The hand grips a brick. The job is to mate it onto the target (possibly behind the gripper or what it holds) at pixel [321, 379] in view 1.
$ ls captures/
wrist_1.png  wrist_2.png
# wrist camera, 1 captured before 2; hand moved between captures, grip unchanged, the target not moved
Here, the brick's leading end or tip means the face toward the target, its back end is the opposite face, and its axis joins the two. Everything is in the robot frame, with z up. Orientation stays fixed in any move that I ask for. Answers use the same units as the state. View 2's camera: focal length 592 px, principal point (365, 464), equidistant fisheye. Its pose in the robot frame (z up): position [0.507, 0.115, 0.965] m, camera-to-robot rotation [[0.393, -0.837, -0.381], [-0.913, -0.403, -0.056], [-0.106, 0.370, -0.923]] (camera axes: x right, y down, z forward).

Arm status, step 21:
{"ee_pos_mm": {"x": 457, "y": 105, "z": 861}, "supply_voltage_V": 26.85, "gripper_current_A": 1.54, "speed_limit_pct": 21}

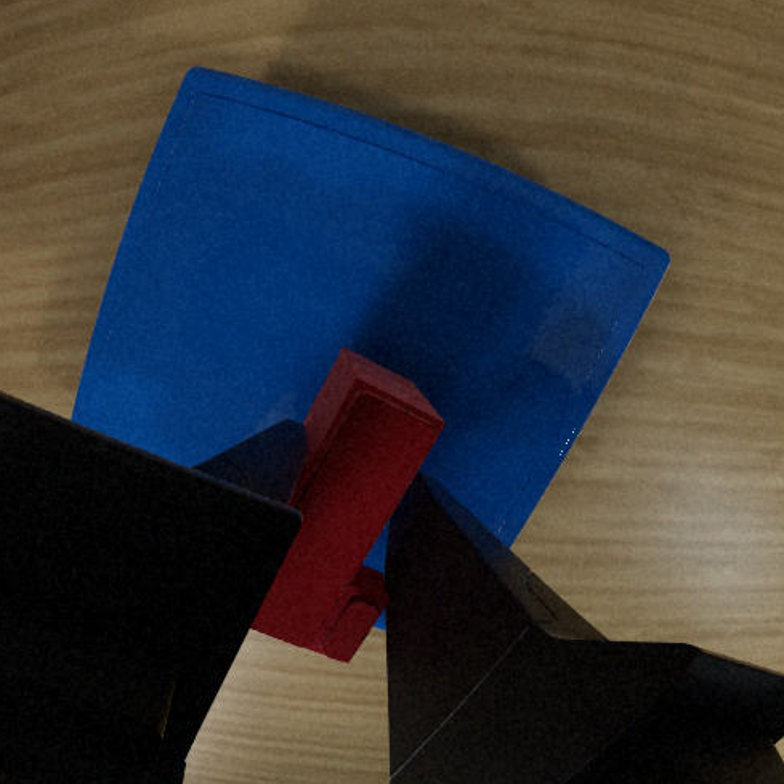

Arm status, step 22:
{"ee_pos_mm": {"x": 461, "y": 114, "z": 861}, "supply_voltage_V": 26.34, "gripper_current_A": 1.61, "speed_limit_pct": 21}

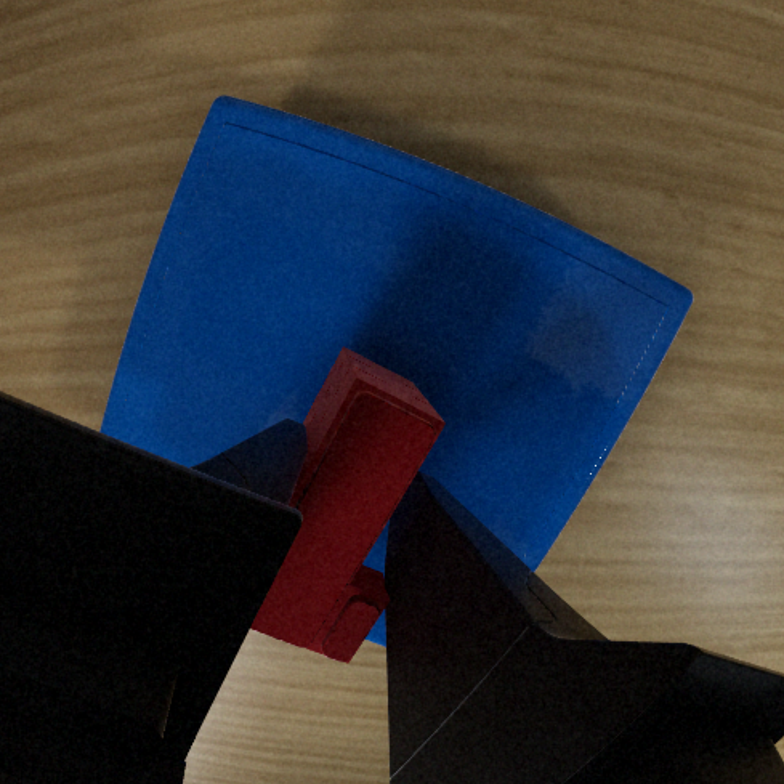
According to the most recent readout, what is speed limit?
21%
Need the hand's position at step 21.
{"x": 457, "y": 105, "z": 861}
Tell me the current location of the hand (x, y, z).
{"x": 461, "y": 114, "z": 861}
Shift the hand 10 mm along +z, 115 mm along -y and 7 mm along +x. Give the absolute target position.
{"x": 468, "y": -1, "z": 871}
